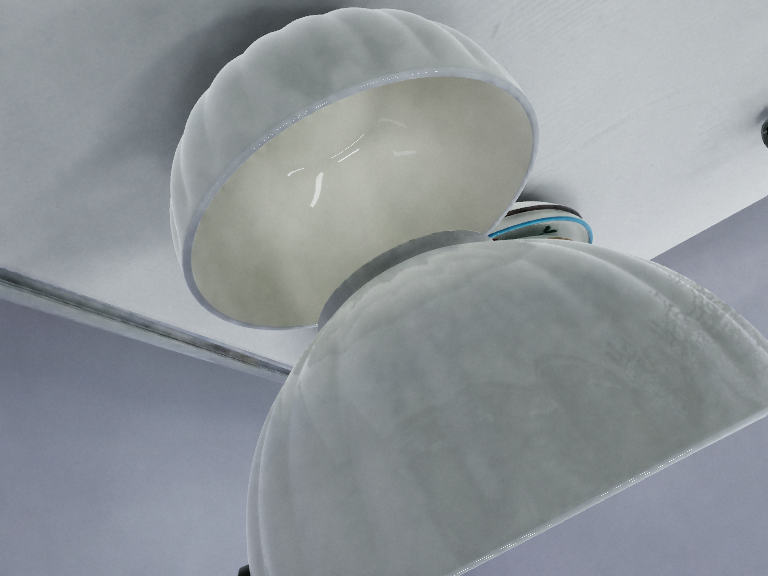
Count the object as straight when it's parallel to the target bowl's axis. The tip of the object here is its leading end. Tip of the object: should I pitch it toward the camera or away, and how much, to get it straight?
Toward, 4°

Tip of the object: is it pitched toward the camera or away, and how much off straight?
Away, 4°

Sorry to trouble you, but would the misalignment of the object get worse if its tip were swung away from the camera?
Yes

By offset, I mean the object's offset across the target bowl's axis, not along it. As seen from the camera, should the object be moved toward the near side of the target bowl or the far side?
far

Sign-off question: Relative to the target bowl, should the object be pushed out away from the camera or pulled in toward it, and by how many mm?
Out away from the camera, 11.3 mm
